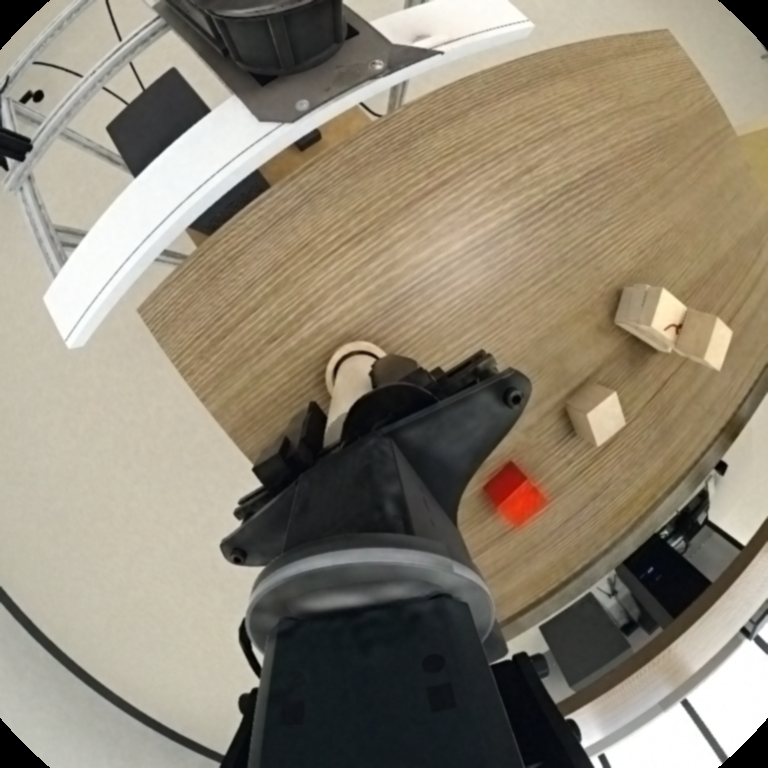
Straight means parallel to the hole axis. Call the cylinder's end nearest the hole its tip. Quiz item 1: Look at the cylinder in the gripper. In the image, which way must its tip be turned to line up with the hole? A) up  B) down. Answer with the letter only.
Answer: B

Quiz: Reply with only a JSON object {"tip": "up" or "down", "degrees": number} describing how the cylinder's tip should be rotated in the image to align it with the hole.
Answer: {"tip": "down", "degrees": 3}
